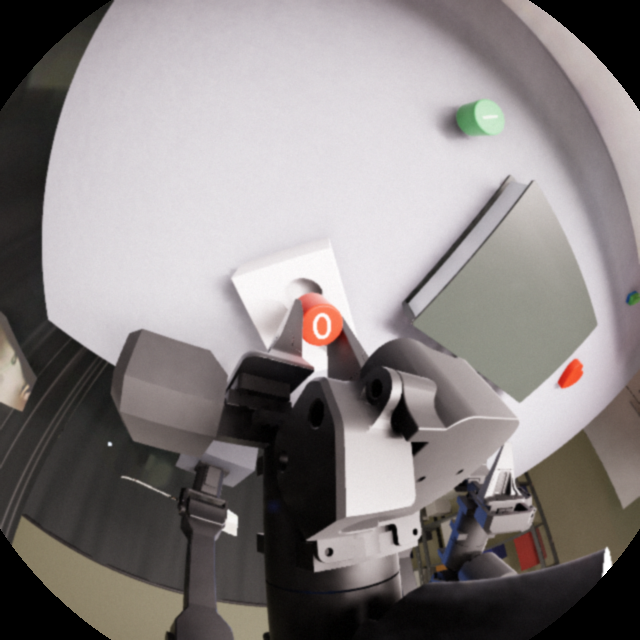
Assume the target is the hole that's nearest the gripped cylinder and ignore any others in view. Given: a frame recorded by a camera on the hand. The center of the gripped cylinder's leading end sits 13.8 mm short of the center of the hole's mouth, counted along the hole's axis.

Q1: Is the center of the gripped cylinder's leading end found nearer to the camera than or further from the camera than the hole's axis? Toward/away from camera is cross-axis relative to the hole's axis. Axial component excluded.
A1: Further

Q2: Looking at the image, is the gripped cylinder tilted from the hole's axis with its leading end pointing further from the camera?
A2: Yes

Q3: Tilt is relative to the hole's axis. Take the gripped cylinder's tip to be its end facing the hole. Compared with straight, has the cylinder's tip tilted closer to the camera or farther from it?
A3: Farther from the camera.

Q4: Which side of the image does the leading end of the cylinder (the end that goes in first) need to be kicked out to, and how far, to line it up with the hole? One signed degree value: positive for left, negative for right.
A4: -16°

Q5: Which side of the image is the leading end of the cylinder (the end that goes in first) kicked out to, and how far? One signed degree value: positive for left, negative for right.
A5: 16°
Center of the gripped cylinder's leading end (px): (310, 311)
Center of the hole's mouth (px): (302, 297)
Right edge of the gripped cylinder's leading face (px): (328, 311)
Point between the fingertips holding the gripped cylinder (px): (313, 310)
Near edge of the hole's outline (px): (304, 277)
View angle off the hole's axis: 29°
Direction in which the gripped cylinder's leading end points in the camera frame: [-0.29, -0.36, 0.89]
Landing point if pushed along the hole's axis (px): (310, 301)
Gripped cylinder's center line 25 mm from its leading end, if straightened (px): (309, 331)
